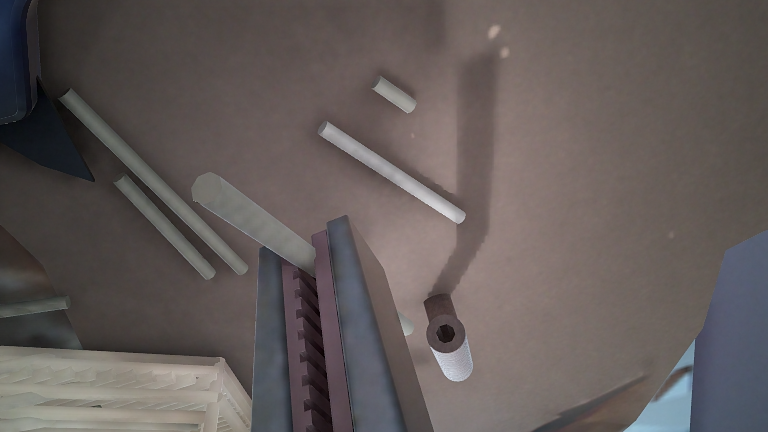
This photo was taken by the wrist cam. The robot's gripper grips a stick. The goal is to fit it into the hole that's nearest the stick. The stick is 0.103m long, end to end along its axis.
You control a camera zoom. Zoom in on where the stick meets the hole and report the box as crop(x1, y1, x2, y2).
crop(350, 250, 510, 410)
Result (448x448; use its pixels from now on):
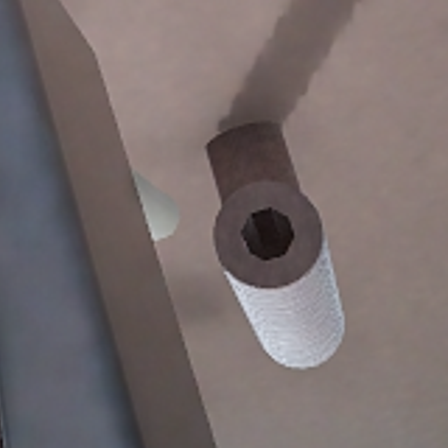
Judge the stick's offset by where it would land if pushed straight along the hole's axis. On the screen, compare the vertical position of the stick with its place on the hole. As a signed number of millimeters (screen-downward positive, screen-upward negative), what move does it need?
+0.7 mm
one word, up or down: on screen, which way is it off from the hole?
up
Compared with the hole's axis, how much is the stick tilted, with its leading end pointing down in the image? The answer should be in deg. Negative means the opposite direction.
-2
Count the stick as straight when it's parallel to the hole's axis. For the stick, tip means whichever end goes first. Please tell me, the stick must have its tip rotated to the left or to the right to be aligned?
To the left.
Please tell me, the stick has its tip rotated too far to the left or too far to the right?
Too far to the right.
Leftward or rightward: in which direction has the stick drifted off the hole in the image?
Leftward
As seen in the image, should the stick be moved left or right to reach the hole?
Right
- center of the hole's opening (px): (267, 234)
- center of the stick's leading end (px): (157, 216)
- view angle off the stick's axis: 18 degrees
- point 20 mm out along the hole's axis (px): (250, 187)
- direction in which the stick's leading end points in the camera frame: [0.28, 0.33, 0.90]
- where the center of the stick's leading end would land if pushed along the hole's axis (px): (166, 230)
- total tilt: 7 degrees
